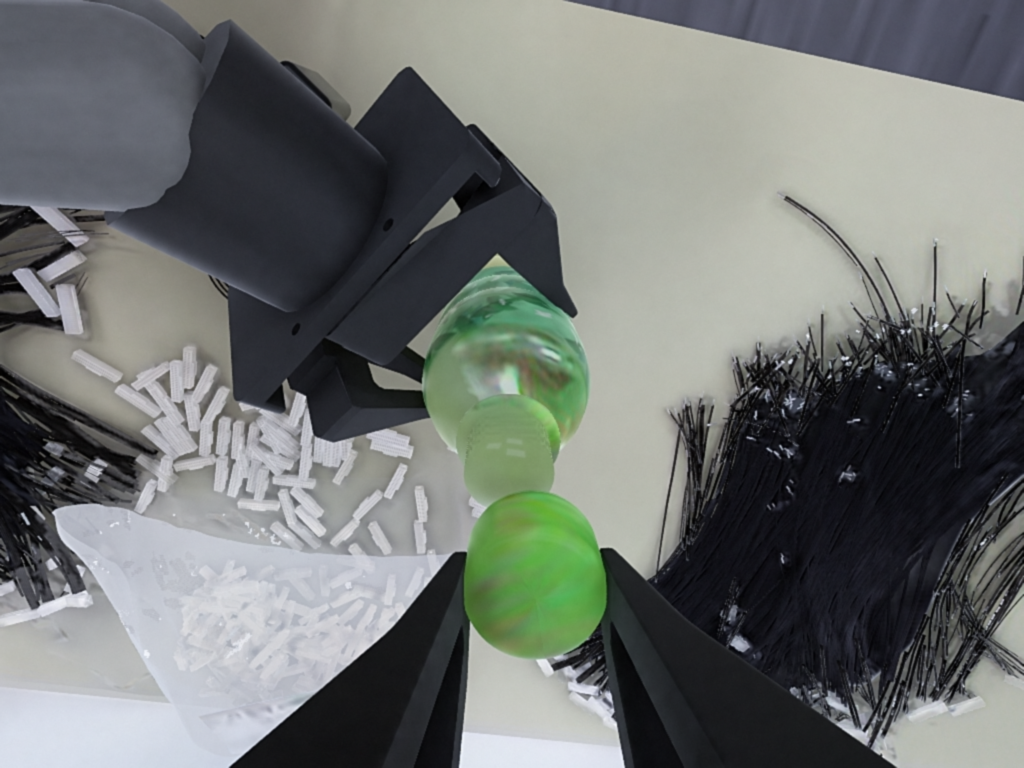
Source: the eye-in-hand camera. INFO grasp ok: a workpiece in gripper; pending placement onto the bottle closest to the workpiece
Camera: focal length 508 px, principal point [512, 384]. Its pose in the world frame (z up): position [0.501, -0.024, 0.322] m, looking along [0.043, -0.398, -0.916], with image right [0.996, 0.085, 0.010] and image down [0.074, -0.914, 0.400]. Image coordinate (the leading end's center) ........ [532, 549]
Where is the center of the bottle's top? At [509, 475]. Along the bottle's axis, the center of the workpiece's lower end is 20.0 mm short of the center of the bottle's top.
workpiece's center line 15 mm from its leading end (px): [534, 585]
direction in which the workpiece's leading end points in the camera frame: [0.01, -0.18, 0.98]
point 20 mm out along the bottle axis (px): [509, 525]
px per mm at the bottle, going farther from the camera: 3.2
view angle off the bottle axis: 34°
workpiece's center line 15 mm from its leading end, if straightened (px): [535, 599]
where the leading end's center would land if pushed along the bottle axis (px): [528, 497]
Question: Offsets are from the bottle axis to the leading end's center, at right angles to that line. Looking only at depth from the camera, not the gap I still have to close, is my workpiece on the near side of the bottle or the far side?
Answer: It's on the far side.
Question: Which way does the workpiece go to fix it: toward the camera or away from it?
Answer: Toward the camera, 7.3 mm.
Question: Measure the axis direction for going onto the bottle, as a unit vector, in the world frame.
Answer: [0.00, 0.00, -1.00]
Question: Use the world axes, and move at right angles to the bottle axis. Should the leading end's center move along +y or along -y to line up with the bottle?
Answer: +y
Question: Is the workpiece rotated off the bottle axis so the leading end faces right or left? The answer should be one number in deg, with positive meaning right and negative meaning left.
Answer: 0
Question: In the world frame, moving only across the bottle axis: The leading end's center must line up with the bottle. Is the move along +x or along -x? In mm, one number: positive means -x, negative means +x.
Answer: 5.9
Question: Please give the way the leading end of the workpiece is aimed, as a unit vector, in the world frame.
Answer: [0.04, -0.23, -0.97]
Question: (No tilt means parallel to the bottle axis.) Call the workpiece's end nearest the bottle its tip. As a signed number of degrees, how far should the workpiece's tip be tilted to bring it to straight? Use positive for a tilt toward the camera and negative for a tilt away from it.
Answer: +13°
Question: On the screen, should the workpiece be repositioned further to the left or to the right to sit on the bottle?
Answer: It should be repositioned further to the left.
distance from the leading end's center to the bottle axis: 8.8 mm
